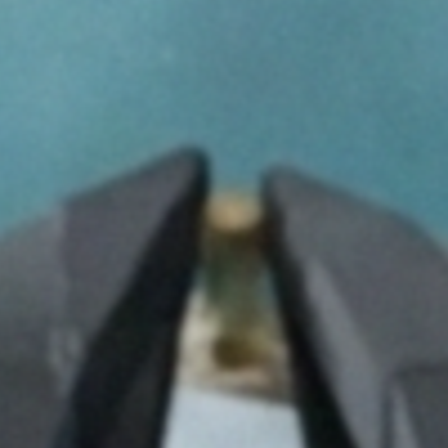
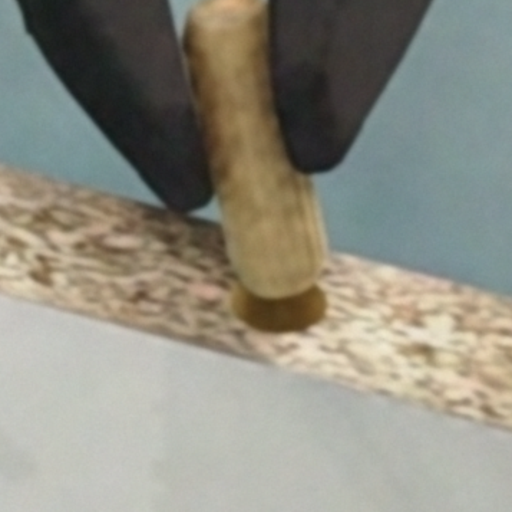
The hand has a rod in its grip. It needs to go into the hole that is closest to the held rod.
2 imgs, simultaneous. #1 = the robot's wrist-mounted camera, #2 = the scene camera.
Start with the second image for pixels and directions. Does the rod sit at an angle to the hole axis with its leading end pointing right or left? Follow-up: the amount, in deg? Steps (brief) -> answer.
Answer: Leading end at (284, 278)
20 mm back along its center line: (236, 61)
If it were straight, that would be at (302, 81)
The difference has a component of 68.6 px left
At about 12.99 px/mm, that's 68.6 / 12.99 = 5.3 mm
Its back end leans asin(5.3 / 20) = 15° that way, so its leading end points right
Answer: 15° right

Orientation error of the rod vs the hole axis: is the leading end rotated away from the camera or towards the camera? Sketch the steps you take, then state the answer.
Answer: If it were straight, the rod would be seen about 49° from end-on
It's seen about 59° from end-on
Its back end leans 59 - 49 = 10° away from the camera, so its leading end points towards the camera
Answer: Towards

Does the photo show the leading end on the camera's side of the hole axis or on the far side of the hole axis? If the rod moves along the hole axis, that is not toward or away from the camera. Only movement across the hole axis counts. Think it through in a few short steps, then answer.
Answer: The second image: leading end at (284, 278), hole at (278, 302)
The first image: leading end at (231, 317), hole at (238, 349)
Let g be the gap along the axis, d the offset away from the second image's camera, and s the offset to the right in the second image
s ≈ 0.2 mm
In the second image it looks 2.0 mm out along the axis: 0.75 g + 0.66 d = 2.0
In the first image it looks 4.1 mm out along the axis: 0.66 g - 0.7 d + 0.28 s = 4.1
Solving: g = 4.2 mm, d = -1.8 mm
Answer: Camera's side

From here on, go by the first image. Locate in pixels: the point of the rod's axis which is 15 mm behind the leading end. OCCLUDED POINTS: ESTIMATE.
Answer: (233, 254)

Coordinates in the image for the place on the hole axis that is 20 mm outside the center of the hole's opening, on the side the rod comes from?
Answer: (200, 245)

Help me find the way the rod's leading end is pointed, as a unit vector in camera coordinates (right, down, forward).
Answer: [0.03, 0.63, 0.78]

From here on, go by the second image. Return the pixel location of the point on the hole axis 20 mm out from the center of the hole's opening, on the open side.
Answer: (297, 109)

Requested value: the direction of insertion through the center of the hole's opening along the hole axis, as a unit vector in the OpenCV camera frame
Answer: [-0.03, 0.75, 0.66]

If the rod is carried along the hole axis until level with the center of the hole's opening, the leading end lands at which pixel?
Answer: (280, 317)

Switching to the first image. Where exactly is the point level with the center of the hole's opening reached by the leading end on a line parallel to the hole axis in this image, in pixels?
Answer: (238, 338)

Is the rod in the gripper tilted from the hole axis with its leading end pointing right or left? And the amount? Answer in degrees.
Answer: 11° left
